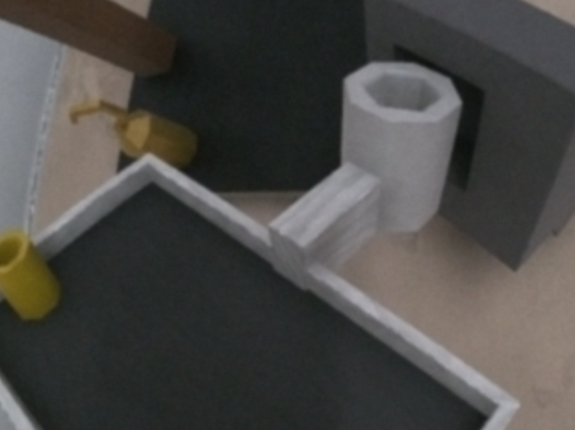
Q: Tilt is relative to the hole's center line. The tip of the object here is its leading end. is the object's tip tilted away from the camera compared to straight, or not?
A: yes

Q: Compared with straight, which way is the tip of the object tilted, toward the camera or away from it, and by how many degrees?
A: Away from the camera, 11.0°

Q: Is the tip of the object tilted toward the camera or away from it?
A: away
